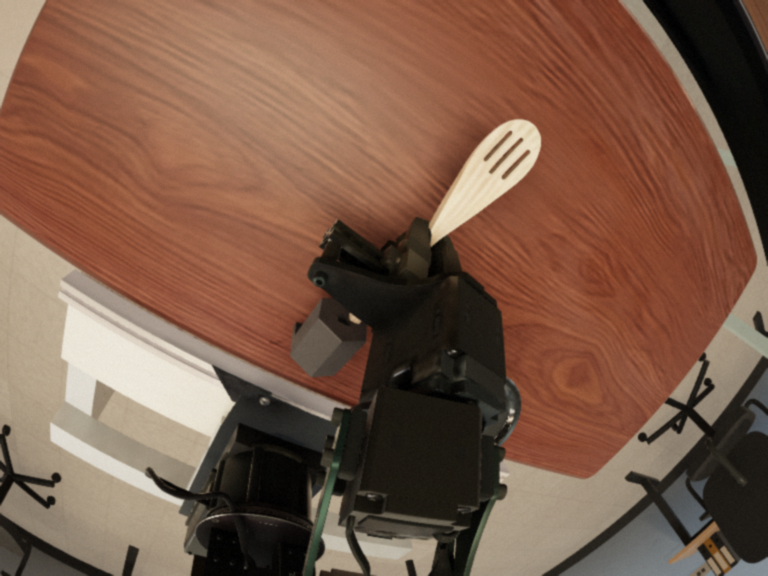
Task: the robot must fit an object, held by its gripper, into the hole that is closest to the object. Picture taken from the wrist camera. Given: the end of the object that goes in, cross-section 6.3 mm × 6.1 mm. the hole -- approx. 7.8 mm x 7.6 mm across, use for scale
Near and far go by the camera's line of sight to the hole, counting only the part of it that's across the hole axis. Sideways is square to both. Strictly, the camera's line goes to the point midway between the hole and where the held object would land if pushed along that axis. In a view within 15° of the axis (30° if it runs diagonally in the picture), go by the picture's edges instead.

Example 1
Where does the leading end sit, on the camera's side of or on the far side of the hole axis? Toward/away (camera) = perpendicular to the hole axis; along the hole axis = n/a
Far side
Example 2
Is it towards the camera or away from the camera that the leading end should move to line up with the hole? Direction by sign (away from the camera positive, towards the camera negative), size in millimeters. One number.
-4.2
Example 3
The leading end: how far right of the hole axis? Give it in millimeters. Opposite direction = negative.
+4.1
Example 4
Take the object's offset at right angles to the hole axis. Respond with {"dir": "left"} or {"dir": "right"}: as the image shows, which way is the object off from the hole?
{"dir": "right"}
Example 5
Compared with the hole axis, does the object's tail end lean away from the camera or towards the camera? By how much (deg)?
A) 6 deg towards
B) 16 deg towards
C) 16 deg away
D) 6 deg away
D
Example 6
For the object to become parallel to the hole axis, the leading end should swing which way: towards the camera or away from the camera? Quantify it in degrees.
Away, 6 deg
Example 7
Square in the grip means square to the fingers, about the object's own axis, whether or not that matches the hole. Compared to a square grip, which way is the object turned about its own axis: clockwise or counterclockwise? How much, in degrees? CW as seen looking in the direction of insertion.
Unclear from this view: probably between 16 deg clockwise and 19 deg counterclockwise. I'd look again from closer, or from another side.
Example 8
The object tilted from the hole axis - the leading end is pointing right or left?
Left
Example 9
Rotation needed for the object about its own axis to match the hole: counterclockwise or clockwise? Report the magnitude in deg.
Unclear from this view: somewhere between 14 deg clockwise and 22 deg counterclockwise. I'd look again from closer, or from another side.
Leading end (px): (353, 319)
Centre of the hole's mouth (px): (344, 319)
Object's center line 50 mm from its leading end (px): (409, 258)
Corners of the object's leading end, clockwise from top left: (348, 313), (357, 318), (358, 324), (349, 320)
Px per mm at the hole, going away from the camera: 1.1
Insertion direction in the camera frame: [-0.57, 0.66, 0.50]
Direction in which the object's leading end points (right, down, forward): [-0.63, 0.67, 0.40]
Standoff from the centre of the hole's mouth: 1.1 mm
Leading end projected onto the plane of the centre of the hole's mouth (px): (352, 320)
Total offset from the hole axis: 5.9 mm
